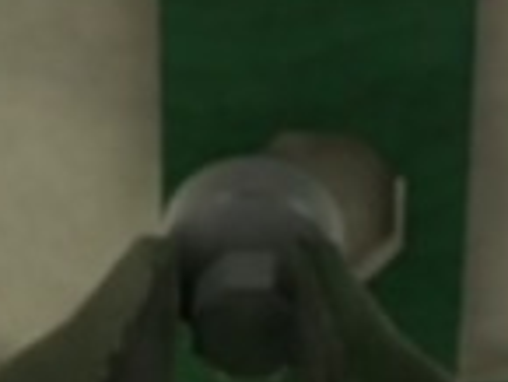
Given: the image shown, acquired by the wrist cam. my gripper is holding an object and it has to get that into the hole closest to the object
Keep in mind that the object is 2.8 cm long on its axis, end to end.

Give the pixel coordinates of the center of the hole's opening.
(315, 218)

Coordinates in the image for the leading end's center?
(252, 234)

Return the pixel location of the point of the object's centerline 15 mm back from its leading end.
(250, 287)

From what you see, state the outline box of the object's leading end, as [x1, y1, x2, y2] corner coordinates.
[163, 153, 342, 310]

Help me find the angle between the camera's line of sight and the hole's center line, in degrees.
20

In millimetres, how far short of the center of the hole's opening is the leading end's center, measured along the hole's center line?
21.2 mm

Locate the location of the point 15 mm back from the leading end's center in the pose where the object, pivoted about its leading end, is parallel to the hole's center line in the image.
(252, 274)

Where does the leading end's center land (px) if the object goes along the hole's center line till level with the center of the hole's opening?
(253, 189)

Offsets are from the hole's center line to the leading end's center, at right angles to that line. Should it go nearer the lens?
No

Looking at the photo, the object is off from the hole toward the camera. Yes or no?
Yes

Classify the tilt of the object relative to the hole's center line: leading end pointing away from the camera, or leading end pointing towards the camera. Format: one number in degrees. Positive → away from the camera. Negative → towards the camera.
-7

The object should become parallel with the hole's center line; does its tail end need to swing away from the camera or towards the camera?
Towards

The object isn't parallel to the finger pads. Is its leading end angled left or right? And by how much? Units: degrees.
1 degree left
